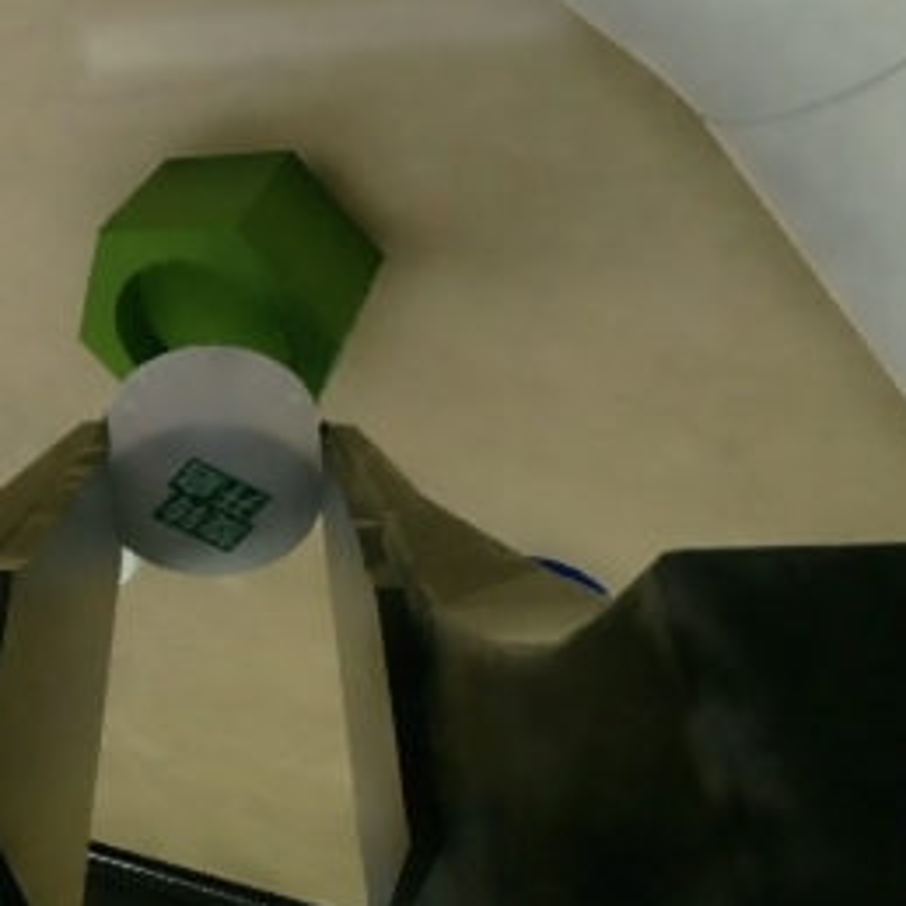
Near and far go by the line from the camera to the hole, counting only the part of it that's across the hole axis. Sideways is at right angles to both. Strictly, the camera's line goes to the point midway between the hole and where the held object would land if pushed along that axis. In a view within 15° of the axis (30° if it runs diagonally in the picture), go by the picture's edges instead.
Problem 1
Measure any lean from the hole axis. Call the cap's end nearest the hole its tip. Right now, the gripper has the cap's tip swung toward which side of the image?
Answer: Left

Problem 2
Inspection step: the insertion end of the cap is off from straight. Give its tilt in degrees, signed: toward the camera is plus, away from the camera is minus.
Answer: -11°

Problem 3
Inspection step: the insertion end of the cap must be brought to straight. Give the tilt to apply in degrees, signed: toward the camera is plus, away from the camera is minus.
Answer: 11°

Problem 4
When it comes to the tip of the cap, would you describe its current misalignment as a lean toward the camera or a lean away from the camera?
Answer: Away

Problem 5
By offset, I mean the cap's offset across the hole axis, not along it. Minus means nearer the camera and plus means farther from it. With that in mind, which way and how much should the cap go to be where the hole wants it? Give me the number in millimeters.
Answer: +8.1 mm

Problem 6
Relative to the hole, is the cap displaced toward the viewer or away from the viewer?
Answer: Toward the viewer

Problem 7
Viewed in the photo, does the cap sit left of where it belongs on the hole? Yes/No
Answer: No

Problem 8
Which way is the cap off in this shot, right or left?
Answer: It's off to the right.
